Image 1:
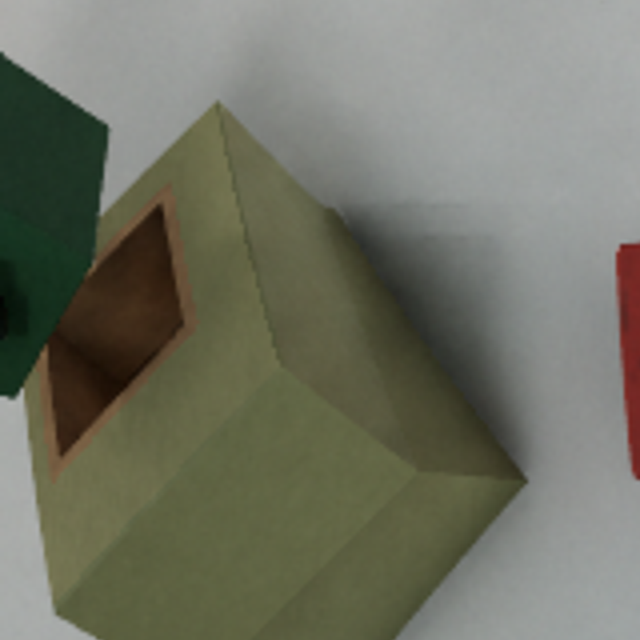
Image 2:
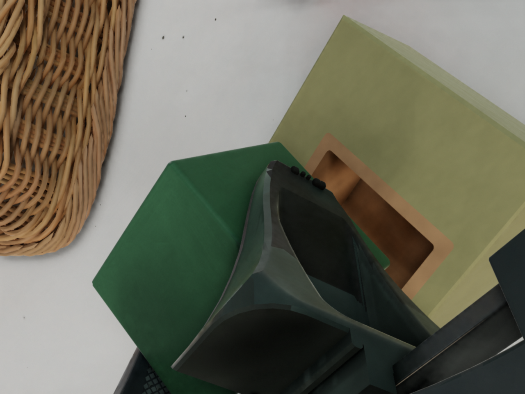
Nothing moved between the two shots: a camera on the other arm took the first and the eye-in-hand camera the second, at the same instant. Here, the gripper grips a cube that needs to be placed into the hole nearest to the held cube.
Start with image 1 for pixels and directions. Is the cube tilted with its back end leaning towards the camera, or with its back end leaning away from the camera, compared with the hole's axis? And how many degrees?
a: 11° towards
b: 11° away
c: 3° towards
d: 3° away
b
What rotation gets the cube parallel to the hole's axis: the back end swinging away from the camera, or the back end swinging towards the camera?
Towards
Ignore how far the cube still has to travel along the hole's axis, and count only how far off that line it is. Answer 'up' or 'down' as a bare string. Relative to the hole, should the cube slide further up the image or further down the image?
down
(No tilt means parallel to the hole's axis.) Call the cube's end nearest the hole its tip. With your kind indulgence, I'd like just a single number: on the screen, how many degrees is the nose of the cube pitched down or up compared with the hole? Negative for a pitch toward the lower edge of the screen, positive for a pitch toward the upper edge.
+11°
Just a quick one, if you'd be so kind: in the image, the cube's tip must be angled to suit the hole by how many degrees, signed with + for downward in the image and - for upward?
+11°
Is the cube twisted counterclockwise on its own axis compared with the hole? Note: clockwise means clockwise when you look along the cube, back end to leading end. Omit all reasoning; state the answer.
No
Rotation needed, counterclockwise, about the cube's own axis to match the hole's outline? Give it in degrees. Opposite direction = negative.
10
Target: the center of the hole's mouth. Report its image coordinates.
(109, 325)
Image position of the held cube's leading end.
(60, 262)
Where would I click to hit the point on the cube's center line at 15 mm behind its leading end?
(10, 231)
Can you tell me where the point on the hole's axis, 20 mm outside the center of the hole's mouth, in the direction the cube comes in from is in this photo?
(53, 277)
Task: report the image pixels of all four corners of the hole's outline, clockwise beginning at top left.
(161, 200), (184, 327), (59, 460), (43, 323)
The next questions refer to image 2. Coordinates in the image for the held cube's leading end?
(287, 250)
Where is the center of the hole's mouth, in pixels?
(335, 253)
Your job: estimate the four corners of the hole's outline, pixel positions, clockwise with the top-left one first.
(328, 147), (435, 246), (342, 362), (258, 258)
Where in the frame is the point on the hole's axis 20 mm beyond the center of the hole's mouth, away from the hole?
(297, 255)
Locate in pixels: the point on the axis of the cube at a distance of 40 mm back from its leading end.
(206, 290)
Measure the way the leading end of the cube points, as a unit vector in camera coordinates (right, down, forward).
[0.56, -0.18, 0.81]
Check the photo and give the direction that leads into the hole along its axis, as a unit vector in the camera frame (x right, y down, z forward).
[0.68, 0.04, 0.73]
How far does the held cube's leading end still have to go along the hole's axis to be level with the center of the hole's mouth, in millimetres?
21 mm
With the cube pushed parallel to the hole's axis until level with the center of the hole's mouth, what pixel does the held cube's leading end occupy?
(326, 248)
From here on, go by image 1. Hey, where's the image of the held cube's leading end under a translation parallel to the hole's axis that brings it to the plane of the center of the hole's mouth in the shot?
(117, 312)
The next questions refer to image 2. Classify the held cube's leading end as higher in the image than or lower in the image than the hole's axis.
Higher
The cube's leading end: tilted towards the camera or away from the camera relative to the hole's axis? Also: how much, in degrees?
Away, 7°
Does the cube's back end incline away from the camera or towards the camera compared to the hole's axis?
Towards
